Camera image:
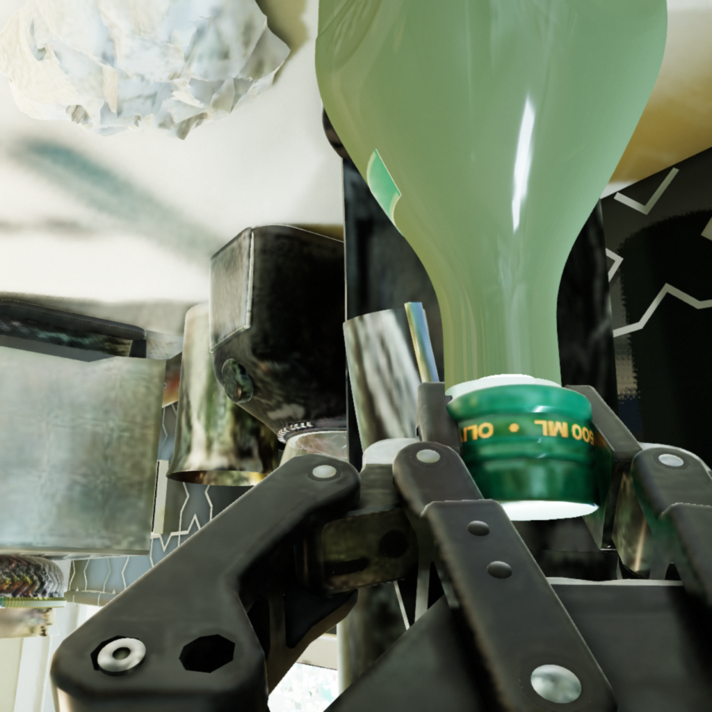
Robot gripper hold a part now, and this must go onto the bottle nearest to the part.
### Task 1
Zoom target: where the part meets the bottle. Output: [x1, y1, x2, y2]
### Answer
[410, 310, 640, 540]
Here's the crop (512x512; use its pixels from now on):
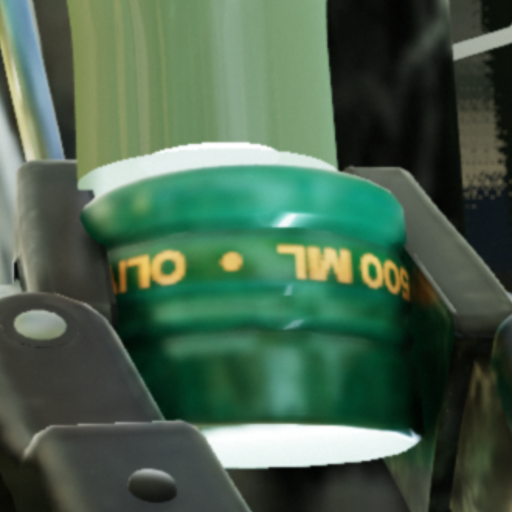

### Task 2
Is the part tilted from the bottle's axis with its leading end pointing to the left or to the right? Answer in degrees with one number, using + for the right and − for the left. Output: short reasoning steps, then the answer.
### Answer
Leading end at (235, 209)
20 mm back along its center line: (248, 413)
If it were straight, that would be at (248, 415)
The difference has a component of 0.7 px to the left
At about 10.93 px/mm, that's 0.7 / 10.93 = 0.1 mm
Its back end leans asin(0.1 / 20) = 0° that way
Final answer: 0

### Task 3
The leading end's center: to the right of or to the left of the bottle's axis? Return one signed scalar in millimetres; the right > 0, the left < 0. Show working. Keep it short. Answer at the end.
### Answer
Leading end at (235, 209), bottle at (205, 182)
Gap along the axis ≈ 2.8 mm
Pushed straight on, it lands at (234, 181)
Its miss has a component of 28.4 px to the right
Scale that way ≈ 10.36 px/mm
Offset = 28.4 / 10.36 = 2.7 mm
Final answer: 2.7

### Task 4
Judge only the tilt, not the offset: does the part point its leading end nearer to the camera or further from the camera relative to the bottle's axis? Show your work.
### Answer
Leading end at (235, 209)
20 mm back along its center line: (248, 413)
If it were straight, that would be at (248, 415)
The difference has a component of 1.2 px nearer to the camera
At about 1.14 px/mm, that's 1.2 / 1.14 = 1.1 mm
Its back end leans asin(1.1 / 20) = 3° that way, so its leading end points further from the camera
Final answer: further

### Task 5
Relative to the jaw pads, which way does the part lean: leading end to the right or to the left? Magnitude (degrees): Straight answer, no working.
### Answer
0°

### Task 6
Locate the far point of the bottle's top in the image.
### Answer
(208, 212)

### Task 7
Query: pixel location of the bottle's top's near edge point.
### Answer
(202, 148)

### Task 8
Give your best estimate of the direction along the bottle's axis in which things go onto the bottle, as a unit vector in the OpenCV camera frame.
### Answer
[0.01, -0.95, 0.30]

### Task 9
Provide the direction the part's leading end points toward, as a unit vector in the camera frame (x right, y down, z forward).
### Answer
[0.02, -0.94, 0.35]

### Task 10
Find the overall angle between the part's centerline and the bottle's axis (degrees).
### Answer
3°
